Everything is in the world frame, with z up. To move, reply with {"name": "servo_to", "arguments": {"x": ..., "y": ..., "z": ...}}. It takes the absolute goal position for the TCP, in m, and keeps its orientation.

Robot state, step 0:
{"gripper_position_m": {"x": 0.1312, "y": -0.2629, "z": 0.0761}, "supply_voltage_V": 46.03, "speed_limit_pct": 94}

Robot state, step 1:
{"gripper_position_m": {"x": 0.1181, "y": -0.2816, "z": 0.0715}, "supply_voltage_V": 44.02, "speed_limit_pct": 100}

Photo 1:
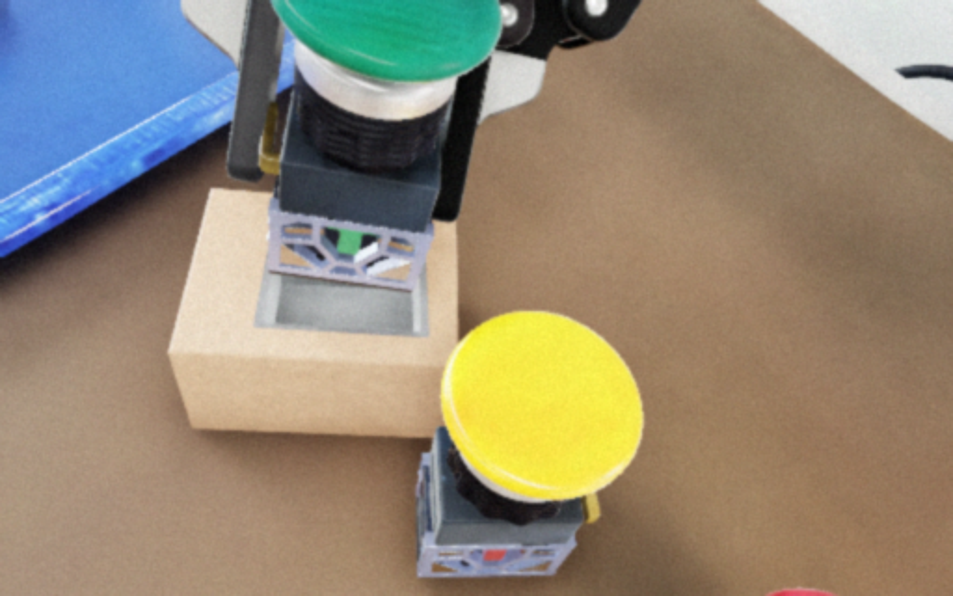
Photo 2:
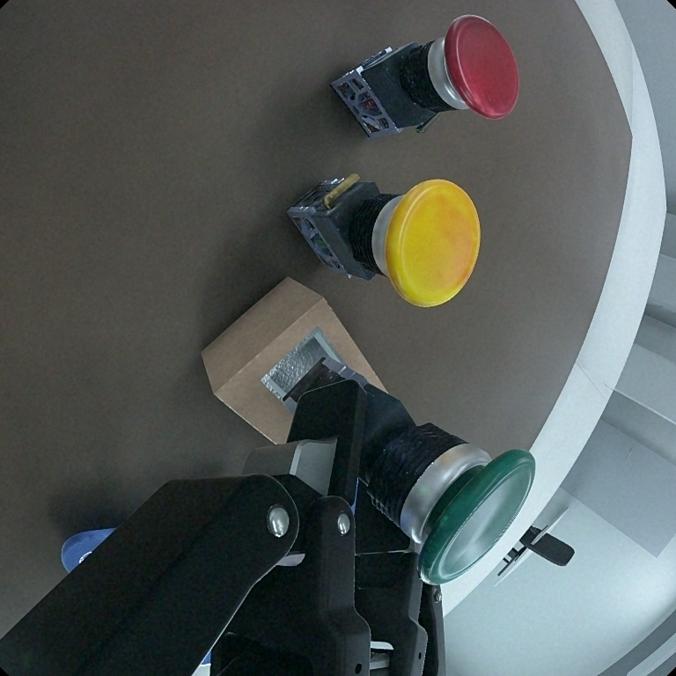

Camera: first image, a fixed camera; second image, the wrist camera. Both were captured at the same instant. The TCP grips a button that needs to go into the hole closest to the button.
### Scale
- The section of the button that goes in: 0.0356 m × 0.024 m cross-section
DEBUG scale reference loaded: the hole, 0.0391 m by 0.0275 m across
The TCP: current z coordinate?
0.0715

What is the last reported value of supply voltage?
44.02 V

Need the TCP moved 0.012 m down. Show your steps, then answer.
Now at {"x": 0.1181, "y": -0.2816, "z": 0.0715}
Move by {"x": 0.0000, "y": 0.0000, "z": -0.0120}
x: 0.1181 + 0.0000 = 0.1181
y: -0.2816 + 0.0000 = -0.2816
z: 0.0715 - 0.0120 = 0.0595
=> {"name": "servo_to", "arguments": {"x": 0.1181, "y": -0.2816, "z": 0.0595}}

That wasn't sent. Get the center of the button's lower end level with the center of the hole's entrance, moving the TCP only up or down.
{"name": "servo_to", "arguments": {"x": 0.1181, "y": -0.2816, "z": 0.0595}}
